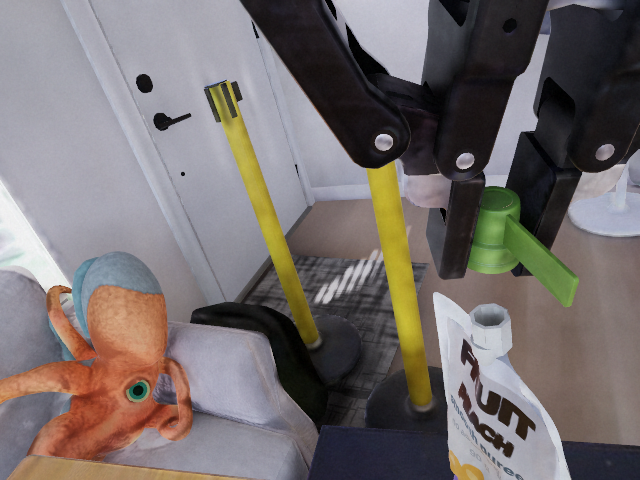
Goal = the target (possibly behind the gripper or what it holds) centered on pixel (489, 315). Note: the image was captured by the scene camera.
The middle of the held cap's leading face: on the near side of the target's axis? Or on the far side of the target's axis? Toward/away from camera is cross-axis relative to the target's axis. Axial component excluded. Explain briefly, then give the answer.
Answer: Lower end at [487, 254], target at [489, 315]
Gap along the axis ≈ 23.2 mm
Pushed straight on, it lands at [492, 313]
Its miss has a component of 2.8 px to the far side
Scale that way ≈ 2.12 px/mm
Offset = 2.8 / 2.12 = 1.3 mm
Final answer: far side
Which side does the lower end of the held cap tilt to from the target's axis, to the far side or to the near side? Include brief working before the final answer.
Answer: Lower end at [487, 254]
20 mm back along its center line: [494, 197]
If it were straight, that would be at [482, 194]
The difference has a component of 3.5 px to the near side
At about 1.73 px/mm, that's 3.5 / 1.73 = 2.0 mm
Its rear end leans asin(2.0 / 20) = 6° that way, so its lower end points to the far side
Final answer: far side
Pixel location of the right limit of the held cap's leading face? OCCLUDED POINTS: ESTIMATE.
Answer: [520, 255]
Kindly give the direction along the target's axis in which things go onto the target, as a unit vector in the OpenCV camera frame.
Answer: [0.25, 0.83, 0.49]
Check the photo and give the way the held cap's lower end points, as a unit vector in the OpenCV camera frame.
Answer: [0.14, 0.78, 0.61]
